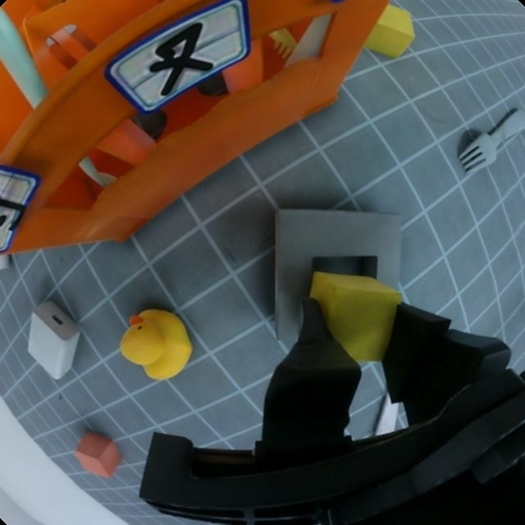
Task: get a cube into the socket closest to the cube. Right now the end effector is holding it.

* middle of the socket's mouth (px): (344, 291)
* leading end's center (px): (337, 304)
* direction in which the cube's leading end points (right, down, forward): [-0.01, -0.14, 0.99]
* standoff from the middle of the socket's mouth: 2.5 mm
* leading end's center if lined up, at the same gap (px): (345, 292)
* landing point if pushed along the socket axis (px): (336, 303)
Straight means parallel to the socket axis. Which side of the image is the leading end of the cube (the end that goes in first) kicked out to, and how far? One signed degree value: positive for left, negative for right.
2°
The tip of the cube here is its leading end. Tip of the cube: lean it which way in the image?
Right
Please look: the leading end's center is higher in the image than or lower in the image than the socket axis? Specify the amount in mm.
lower, 7.0 mm
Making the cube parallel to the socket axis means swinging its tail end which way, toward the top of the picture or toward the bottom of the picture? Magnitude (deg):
up, 1°
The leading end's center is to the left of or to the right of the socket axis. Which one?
left
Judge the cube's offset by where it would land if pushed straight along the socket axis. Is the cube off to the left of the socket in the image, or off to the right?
It's off to the left.
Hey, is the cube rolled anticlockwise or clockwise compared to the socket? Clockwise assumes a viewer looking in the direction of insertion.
clockwise
